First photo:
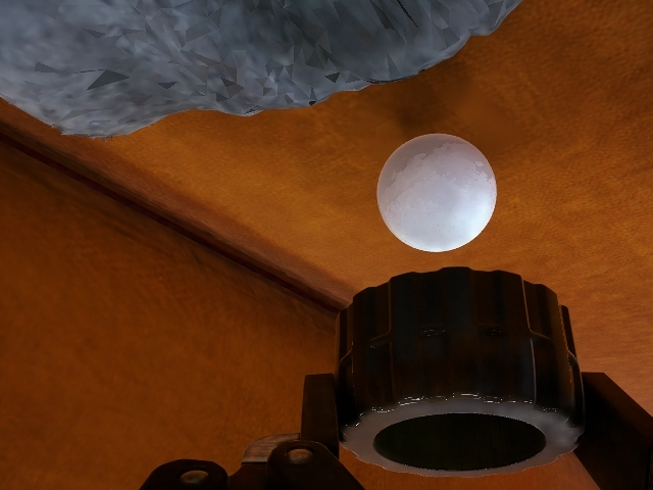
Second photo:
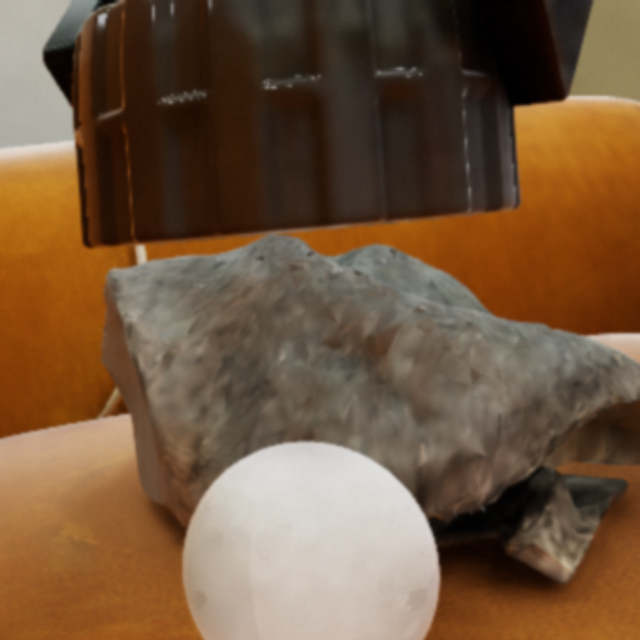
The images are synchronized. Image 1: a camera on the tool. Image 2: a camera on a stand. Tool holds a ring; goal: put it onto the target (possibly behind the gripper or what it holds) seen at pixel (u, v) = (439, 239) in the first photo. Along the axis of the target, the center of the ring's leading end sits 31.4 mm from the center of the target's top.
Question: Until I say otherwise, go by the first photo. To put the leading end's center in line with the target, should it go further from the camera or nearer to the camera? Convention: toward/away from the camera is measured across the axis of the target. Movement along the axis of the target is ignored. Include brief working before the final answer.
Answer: The first photo: leading end at [448, 328], target at [439, 239]
The second photo: leading end at [293, 232], target at [299, 446]
Let g be the gap along the axis, d the offset away from the first photo's camera, and s the offset to the right in the first photo
s ≈ 0.4 mm
In the first photo it looks 23.9 mm out along the axis: 0.81 g + 0.59 d = 23.9
In the second photo it looks 31.1 mm out along the axis: 0.97 g - 0.22 d - 0.07 s = 31.1
Solving: g = 31.5 mm, d = -2.7 mm
Final answer: Further

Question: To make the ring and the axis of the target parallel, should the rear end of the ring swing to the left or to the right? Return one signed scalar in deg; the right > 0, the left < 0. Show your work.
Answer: Leading end at [448, 328]
30 mm back along its center line: [457, 438]
If it were straight, that would be at [458, 438]
The difference has a component of 1.0 px to the left
At about 4.21 px/mm, that's 1.0 / 4.21 = 0.2 mm
Its rear end leans asin(0.2 / 30) = 0° that way
Final answer: 0
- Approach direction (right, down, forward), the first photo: [0.04, -0.81, 0.58]
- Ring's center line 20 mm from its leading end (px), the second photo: [283, 93]
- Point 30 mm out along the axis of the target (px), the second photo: [286, 243]
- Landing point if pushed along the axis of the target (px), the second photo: [307, 442]
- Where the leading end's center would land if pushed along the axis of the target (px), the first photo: [440, 234]
